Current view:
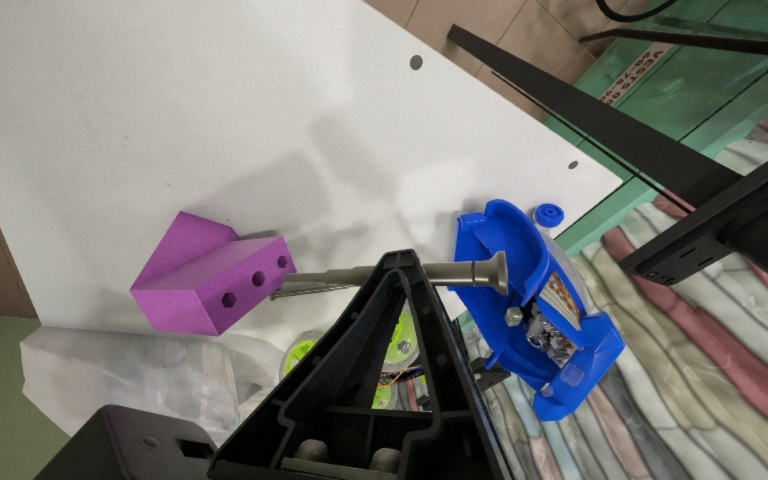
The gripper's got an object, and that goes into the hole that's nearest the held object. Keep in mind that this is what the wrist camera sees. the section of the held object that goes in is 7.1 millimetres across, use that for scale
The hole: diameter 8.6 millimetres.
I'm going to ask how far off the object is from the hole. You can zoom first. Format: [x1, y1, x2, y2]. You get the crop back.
[210, 220, 340, 350]
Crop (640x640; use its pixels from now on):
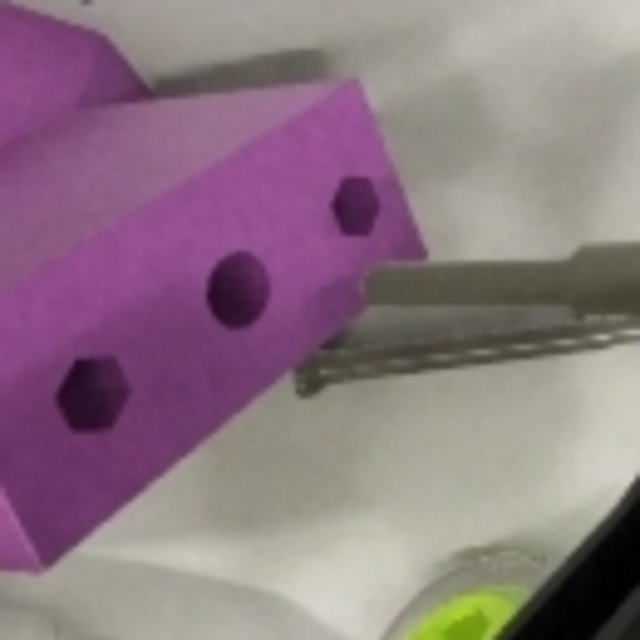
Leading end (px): (357, 286)
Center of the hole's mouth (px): (239, 290)
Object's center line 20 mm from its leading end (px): (511, 282)
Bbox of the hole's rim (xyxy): [207, 251, 270, 328]
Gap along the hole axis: 23 mm
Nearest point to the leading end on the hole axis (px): (392, 285)
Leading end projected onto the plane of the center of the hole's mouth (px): (202, 290)
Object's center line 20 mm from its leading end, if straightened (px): (512, 281)
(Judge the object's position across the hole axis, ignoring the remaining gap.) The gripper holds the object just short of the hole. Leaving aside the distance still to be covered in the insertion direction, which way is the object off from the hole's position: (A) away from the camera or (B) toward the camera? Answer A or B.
B
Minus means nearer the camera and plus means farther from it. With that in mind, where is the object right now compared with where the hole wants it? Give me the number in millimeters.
-5 mm
